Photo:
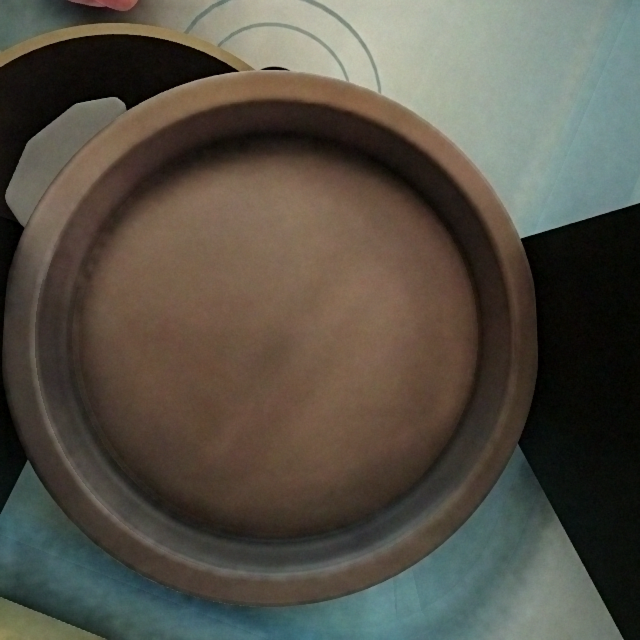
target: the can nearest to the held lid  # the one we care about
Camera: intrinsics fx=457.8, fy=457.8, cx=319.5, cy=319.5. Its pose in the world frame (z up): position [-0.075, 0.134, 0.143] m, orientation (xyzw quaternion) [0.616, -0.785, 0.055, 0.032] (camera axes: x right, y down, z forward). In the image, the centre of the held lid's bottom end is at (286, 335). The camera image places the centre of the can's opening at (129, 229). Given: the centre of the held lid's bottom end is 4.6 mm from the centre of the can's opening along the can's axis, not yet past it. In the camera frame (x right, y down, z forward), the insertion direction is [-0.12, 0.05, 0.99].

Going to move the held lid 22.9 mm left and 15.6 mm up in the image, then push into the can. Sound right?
No. Tilt the held lid's back end 2.0 degrees up in the image, pivoting on its leading end. Then make that move, and slide it straight in.

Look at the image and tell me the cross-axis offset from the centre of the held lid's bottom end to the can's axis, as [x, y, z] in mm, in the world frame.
[20.7, 18.4, 0.0]

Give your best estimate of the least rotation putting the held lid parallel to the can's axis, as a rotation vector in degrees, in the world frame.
[-1, 2, 0]

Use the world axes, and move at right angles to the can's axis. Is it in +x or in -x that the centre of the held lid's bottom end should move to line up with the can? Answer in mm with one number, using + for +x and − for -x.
20.7

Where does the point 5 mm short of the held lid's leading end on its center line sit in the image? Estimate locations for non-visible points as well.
(289, 336)

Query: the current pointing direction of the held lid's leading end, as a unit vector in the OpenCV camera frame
[-0.14, 0.01, 0.99]

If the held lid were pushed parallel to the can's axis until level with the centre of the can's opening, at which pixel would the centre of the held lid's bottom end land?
(285, 336)

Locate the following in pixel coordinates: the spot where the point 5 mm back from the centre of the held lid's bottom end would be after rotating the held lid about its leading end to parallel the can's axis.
(288, 335)

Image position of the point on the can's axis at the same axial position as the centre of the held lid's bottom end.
(119, 220)
